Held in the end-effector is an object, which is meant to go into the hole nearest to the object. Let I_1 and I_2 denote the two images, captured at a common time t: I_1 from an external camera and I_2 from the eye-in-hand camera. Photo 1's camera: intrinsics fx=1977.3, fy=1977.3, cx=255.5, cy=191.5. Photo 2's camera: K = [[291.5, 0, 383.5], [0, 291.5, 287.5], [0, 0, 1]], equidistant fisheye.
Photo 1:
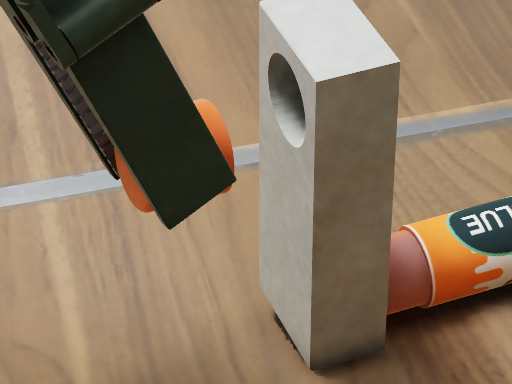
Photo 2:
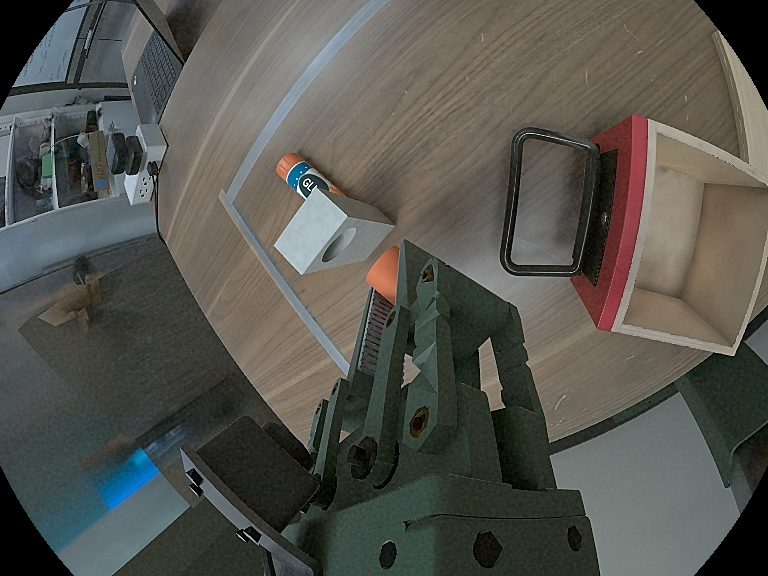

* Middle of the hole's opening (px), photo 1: (286, 100)
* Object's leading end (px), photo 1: (213, 145)
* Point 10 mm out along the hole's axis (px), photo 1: (254, 108)
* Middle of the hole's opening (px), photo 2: (339, 245)
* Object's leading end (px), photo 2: (381, 263)
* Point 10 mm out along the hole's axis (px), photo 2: (350, 256)
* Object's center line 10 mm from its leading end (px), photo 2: (394, 274)
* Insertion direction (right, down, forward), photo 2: [-0.72, -0.69, 0.08]
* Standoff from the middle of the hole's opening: 26.1 mm
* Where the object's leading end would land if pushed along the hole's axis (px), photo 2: (350, 233)
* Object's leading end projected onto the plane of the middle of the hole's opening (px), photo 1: (298, 124)
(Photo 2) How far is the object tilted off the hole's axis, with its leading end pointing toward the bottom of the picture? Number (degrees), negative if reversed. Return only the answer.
3
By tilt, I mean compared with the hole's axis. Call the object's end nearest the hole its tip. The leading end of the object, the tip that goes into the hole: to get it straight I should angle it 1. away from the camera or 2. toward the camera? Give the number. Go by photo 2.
2
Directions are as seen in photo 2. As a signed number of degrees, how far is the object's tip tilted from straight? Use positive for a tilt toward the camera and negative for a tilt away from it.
-4°
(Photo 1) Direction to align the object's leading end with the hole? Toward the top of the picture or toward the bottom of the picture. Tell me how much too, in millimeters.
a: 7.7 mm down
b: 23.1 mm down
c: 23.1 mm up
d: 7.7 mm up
d
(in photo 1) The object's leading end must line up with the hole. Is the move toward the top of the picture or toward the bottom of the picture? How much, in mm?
Up, 7.7 mm
